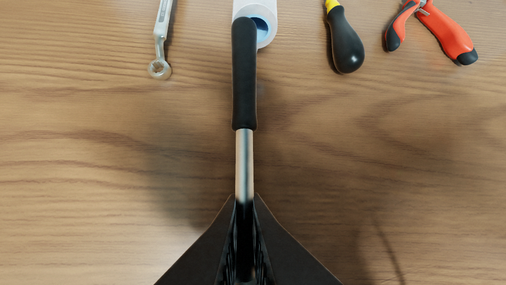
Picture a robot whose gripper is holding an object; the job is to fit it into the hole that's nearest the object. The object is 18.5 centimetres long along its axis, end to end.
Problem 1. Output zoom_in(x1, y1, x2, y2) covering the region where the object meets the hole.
zoom_in(190, 0, 320, 130)
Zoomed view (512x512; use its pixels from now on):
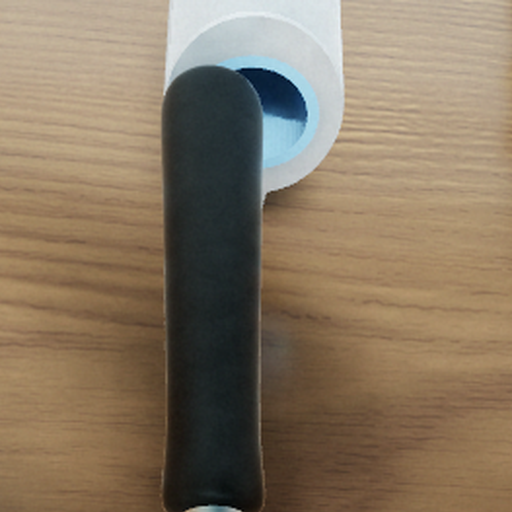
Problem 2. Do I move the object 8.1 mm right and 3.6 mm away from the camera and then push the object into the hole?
Yes. It's already straight, so go ahead.
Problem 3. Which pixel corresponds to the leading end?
[212, 98]
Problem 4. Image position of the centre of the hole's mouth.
[253, 117]
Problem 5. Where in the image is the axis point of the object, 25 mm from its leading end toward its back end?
[212, 206]
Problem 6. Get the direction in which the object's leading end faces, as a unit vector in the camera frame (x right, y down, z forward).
[-0.01, -0.97, 0.24]
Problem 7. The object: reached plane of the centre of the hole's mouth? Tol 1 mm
Yes
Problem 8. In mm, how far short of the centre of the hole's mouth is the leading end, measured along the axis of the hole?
0.5 mm
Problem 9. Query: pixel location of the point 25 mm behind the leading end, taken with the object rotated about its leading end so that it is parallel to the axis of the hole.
[209, 205]
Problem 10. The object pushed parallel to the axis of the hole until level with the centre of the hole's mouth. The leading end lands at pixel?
[212, 96]
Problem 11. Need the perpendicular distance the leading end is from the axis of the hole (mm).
8.9 mm
